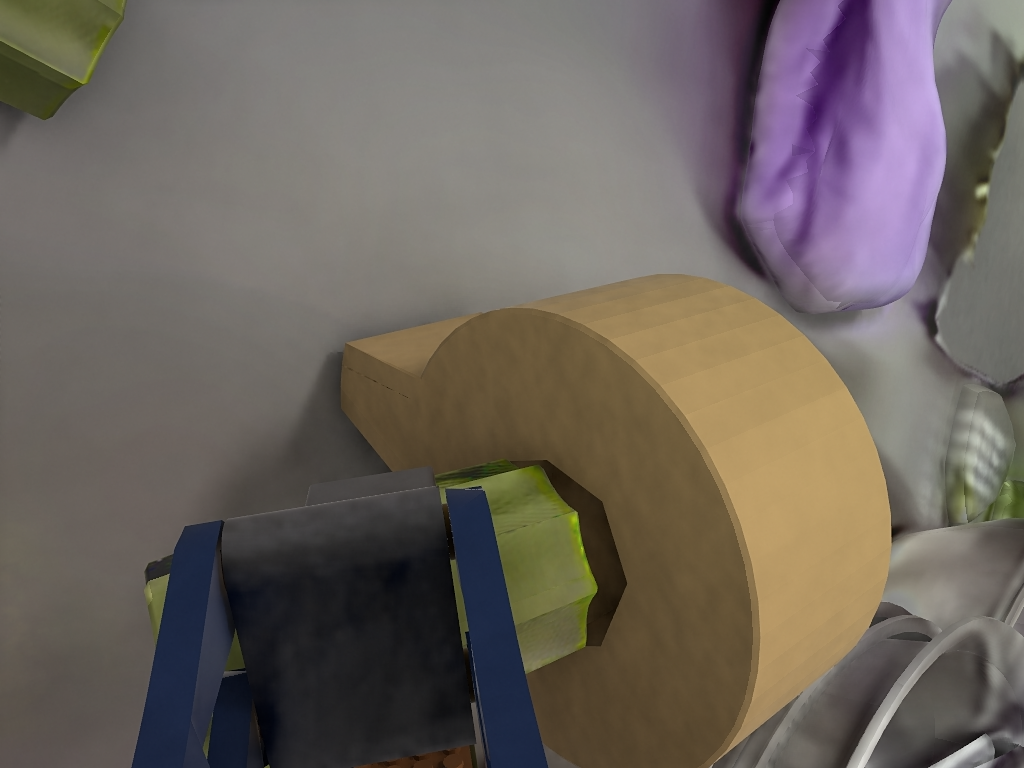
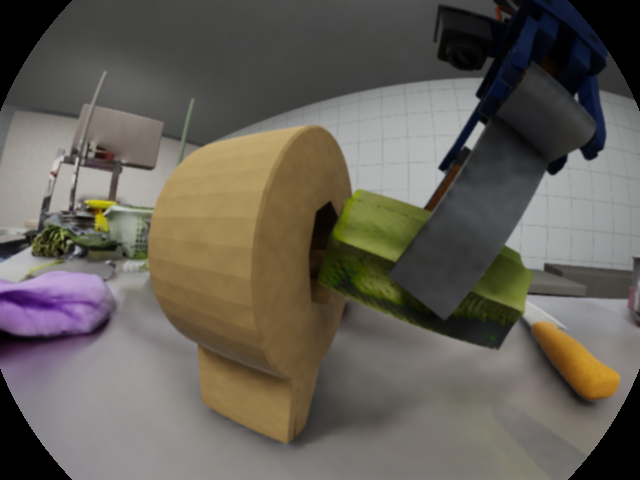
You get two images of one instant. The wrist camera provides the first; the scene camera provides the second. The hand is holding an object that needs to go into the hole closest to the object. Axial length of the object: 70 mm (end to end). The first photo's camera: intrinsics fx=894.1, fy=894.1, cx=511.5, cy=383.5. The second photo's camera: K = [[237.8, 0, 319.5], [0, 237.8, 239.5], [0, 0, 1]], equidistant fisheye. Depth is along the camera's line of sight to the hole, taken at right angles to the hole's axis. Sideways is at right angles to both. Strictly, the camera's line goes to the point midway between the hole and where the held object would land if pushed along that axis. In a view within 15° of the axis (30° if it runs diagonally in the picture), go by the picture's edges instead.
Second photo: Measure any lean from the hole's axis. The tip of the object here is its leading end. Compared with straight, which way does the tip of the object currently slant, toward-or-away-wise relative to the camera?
Toward the camera

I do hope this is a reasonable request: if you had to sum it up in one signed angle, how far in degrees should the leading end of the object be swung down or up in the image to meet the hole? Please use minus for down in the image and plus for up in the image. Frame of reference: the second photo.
-16°

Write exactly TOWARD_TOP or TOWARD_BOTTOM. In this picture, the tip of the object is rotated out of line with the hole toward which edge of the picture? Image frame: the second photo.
TOWARD_TOP

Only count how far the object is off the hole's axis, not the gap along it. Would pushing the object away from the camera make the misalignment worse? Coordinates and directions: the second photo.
No

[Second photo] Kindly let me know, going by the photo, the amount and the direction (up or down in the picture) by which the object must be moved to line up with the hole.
Down, 6.7 mm

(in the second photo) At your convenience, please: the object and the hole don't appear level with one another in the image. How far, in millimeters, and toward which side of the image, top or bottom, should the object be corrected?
Toward the bottom, 6.7 mm

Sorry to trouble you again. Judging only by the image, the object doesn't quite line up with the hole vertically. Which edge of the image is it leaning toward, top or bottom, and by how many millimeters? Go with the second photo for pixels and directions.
Top, 6.7 mm
